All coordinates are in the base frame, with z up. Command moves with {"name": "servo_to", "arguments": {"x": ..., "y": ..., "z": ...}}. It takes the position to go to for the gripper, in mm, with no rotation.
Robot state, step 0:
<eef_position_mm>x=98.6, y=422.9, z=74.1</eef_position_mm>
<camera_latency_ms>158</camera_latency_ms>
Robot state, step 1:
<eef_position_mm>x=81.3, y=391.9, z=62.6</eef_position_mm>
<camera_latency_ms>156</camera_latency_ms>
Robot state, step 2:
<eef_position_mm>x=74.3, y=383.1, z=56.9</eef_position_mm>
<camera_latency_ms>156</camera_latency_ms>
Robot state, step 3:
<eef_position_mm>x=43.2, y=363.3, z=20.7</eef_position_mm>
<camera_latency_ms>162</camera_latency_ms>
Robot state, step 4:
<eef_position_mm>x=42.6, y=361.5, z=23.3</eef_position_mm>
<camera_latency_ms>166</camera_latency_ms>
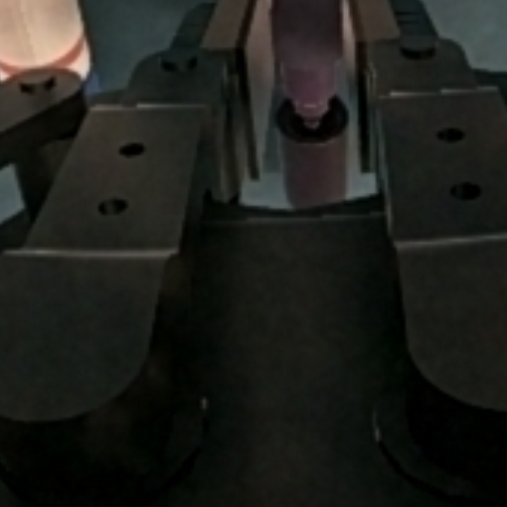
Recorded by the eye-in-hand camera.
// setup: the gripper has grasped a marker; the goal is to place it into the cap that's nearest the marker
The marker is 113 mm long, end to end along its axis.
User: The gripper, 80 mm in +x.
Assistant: {"name": "servo_to", "arguments": {"x": 122.6, "y": 361.5, "z": 23.3}}
